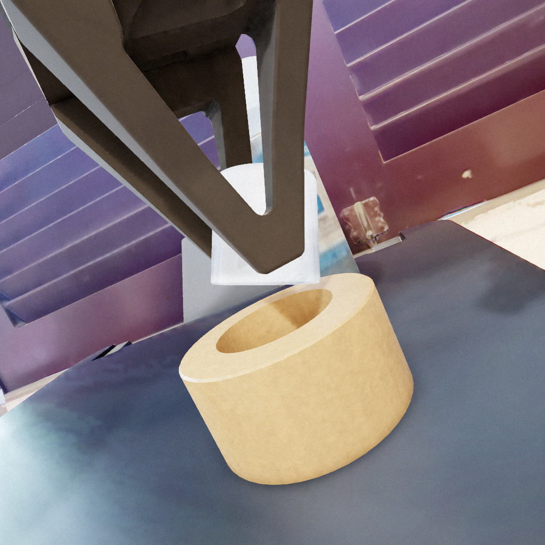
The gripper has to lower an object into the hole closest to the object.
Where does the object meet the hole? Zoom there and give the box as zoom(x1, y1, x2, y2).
zoom(130, 120, 420, 410)
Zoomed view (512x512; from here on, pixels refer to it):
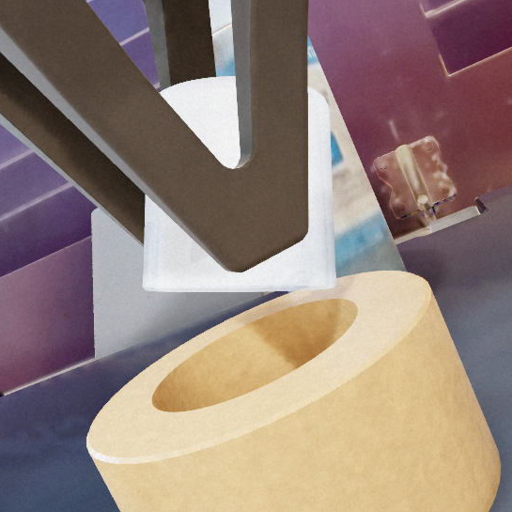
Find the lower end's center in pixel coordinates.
(239, 288)
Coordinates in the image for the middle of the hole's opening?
(253, 350)
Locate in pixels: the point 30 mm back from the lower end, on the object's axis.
(237, 125)
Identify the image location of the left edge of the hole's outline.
(151, 398)
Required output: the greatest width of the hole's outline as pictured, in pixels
227 px
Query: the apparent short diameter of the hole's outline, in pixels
63 px
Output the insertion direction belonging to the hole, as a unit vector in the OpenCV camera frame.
[0.41, 0.90, 0.16]
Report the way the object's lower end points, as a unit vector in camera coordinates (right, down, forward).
[0.01, 1.00, 0.01]
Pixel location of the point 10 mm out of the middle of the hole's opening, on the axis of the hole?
(229, 300)
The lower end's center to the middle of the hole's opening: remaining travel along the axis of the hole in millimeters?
9.8 mm
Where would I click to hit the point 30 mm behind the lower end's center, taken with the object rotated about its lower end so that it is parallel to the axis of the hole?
(169, 137)
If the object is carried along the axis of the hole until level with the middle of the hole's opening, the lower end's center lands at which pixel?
(261, 335)
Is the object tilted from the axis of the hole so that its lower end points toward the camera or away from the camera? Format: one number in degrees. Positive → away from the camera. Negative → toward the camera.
-8
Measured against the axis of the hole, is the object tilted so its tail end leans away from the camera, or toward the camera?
Away
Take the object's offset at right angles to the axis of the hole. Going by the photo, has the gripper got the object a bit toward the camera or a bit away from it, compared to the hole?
A bit away from the camera, 6.9 mm.
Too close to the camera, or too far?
Too far.
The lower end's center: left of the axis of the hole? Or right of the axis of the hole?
Right
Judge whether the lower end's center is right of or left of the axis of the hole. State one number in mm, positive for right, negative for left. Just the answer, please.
2.5
